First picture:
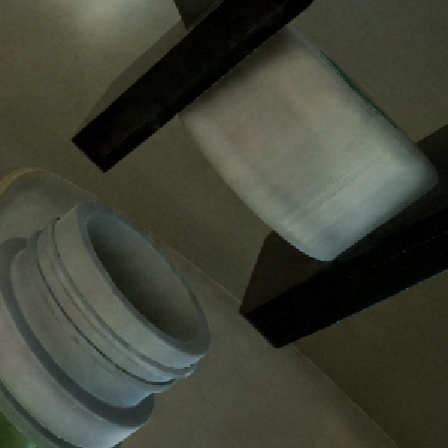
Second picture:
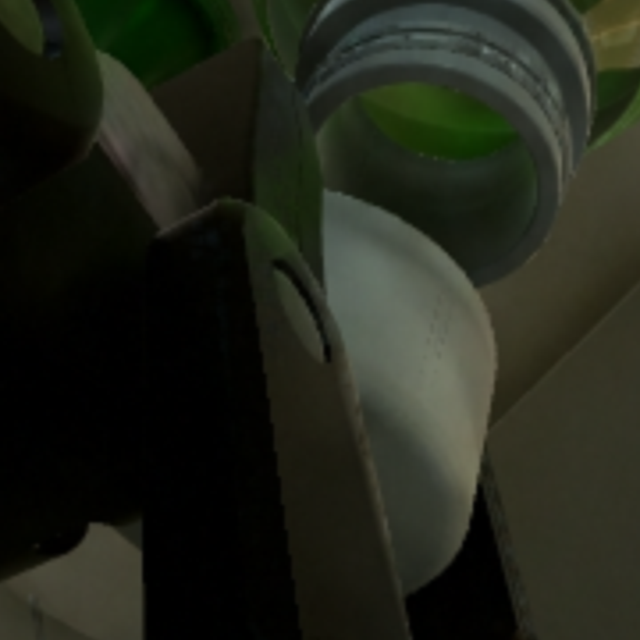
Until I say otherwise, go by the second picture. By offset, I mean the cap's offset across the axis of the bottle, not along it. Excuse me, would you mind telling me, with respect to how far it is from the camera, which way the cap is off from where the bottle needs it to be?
Too far from the camera

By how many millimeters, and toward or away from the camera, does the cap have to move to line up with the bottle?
4 mm toward the camera.

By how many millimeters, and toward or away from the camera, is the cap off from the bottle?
4 mm away from the camera.

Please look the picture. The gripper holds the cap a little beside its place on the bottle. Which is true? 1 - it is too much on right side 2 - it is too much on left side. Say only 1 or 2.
2

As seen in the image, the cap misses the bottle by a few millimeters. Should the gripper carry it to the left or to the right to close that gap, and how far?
To the right, 5 mm
